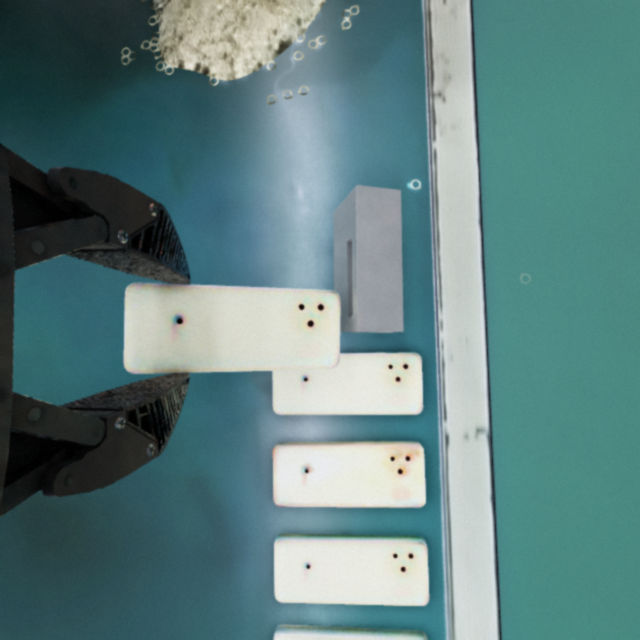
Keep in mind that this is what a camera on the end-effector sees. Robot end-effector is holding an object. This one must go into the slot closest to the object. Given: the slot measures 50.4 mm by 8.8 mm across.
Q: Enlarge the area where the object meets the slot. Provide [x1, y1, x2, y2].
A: [120, 160, 480, 520]
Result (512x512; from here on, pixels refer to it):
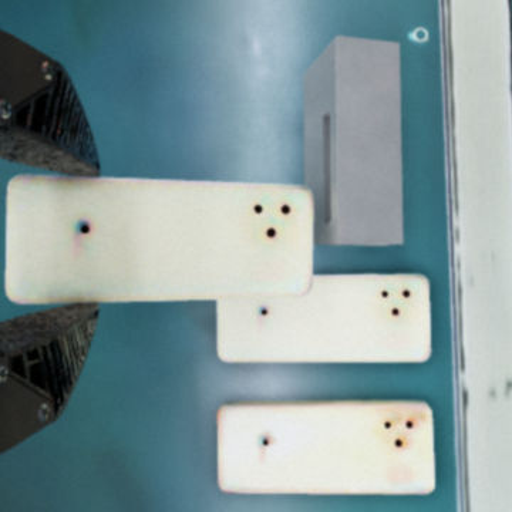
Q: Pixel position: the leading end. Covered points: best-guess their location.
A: [311, 241]
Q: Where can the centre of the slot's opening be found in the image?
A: [326, 167]
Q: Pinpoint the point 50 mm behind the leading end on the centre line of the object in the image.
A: [198, 240]
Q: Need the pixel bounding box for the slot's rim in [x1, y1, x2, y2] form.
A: [323, 110, 331, 223]
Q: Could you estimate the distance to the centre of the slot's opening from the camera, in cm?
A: 22.1 cm
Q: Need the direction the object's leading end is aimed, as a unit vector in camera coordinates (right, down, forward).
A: [0.97, 0.02, 0.26]
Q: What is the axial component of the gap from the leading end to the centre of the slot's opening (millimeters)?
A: 7.6 mm
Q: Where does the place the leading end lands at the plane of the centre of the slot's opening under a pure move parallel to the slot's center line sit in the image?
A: [327, 241]
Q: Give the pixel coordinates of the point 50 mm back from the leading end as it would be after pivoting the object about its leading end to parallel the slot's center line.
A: [198, 241]
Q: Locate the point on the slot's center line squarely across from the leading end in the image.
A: [311, 166]
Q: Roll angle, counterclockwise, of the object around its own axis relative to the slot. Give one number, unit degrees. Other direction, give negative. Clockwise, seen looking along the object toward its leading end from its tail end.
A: -2
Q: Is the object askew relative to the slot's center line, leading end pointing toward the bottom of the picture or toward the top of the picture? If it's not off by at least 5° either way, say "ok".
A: ok
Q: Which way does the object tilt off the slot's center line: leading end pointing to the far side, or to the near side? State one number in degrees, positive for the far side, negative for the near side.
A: 0
